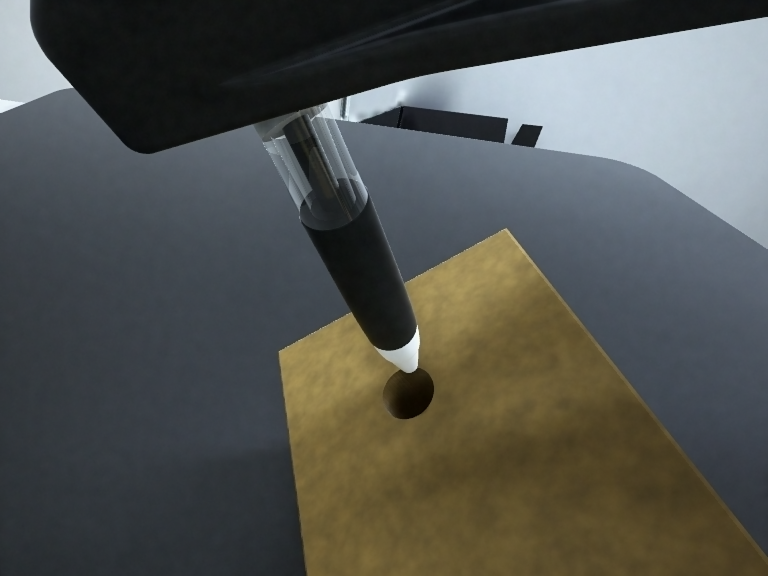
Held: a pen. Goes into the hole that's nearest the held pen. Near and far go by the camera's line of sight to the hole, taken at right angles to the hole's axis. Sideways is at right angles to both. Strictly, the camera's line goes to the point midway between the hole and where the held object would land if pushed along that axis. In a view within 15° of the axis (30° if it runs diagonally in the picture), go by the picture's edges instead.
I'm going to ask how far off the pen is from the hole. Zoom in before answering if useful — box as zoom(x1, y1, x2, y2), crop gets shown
zoom(290, 280, 500, 490)
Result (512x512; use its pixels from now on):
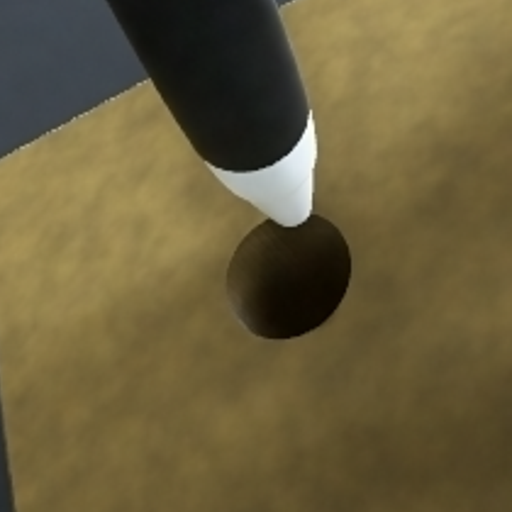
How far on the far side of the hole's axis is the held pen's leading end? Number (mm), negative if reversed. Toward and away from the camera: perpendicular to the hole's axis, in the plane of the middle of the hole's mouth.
3.6
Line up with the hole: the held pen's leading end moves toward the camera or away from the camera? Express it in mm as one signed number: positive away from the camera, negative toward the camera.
-3.6
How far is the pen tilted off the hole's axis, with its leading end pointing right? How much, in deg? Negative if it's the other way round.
-6
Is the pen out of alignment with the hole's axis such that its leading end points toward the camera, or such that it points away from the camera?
Away
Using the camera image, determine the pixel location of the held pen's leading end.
(291, 208)
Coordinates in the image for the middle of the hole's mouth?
(287, 273)
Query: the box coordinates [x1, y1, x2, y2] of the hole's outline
[226, 211, 351, 339]
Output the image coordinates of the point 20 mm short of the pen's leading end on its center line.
(243, 106)
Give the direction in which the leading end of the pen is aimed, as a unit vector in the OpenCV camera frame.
[0.24, 0.56, 0.79]
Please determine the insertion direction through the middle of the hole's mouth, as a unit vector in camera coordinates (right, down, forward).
[0.41, 0.57, 0.71]
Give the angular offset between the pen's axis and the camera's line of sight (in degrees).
27
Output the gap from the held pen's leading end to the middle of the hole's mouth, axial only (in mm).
2.2
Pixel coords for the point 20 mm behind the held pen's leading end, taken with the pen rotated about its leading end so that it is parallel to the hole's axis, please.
(203, 103)
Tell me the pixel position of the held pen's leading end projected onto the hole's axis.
(278, 264)
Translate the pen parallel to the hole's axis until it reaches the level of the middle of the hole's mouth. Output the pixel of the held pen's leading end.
(299, 218)
